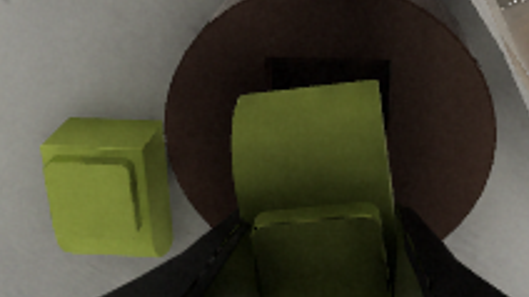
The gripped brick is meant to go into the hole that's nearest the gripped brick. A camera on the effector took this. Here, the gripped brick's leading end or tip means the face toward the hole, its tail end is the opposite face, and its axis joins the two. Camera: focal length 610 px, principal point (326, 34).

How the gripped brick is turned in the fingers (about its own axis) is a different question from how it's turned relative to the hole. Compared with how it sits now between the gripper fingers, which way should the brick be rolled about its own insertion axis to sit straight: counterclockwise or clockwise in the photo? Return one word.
clockwise
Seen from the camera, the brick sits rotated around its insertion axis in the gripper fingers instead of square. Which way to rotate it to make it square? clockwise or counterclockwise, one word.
clockwise
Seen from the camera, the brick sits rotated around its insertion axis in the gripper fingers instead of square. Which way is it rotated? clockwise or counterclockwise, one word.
counterclockwise
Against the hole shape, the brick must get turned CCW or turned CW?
CW
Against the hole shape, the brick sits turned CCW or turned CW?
CCW
